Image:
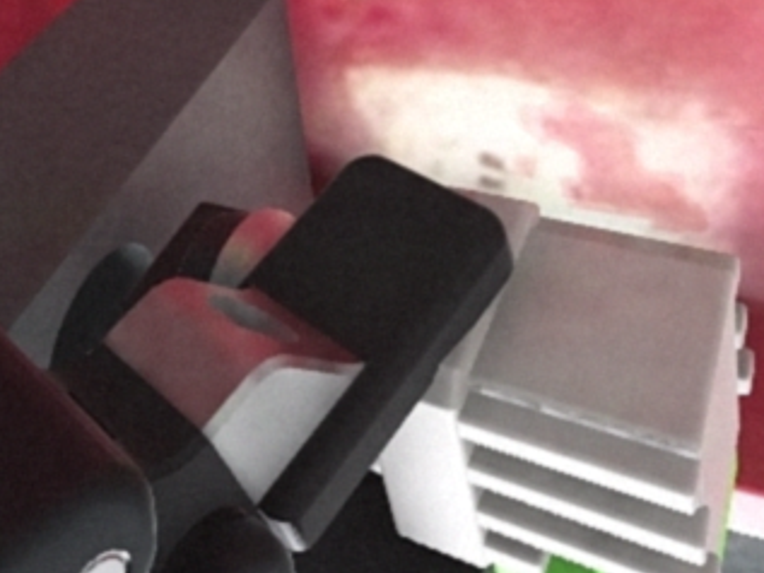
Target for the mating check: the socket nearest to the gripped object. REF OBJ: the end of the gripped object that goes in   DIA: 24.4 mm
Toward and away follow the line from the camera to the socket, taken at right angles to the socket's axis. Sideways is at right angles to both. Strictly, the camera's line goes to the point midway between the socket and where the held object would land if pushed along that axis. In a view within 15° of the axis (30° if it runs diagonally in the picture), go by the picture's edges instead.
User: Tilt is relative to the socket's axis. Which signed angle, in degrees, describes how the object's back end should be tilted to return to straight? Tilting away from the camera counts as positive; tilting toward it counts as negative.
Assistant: +7°
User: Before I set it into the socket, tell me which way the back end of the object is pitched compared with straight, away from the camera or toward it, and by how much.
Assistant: Toward the camera by 7°
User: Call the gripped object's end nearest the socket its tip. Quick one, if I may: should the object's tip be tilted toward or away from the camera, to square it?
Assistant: Toward
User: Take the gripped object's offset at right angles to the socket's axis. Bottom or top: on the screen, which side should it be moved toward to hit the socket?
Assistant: bottom
